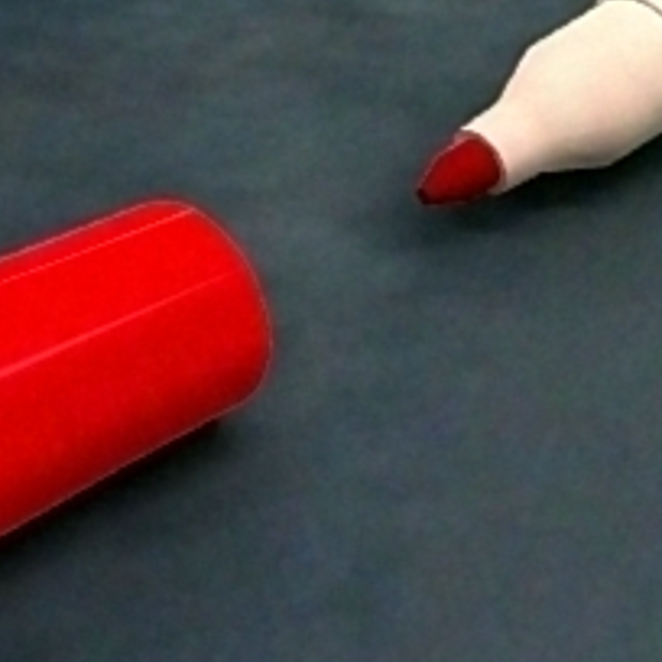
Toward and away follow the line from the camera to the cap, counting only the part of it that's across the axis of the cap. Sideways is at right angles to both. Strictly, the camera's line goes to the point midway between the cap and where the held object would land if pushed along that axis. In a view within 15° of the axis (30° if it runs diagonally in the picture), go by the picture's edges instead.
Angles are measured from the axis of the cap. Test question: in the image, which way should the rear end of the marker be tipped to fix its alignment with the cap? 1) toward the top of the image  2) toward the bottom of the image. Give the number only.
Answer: 2
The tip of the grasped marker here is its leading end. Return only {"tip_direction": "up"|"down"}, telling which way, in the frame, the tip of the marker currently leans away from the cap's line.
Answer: {"tip_direction": "down"}
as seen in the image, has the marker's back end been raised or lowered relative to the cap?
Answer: it's been raised.
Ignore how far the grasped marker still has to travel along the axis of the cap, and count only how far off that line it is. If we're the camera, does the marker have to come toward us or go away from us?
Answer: toward us
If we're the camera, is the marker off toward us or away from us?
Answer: away from us
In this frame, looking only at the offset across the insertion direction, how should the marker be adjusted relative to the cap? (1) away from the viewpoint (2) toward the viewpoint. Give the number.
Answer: 2
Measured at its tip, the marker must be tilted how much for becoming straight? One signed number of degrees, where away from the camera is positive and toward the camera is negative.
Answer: -7°
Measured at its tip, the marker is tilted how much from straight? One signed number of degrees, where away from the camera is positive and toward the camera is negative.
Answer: +7°
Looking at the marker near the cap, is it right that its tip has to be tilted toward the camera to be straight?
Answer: Yes
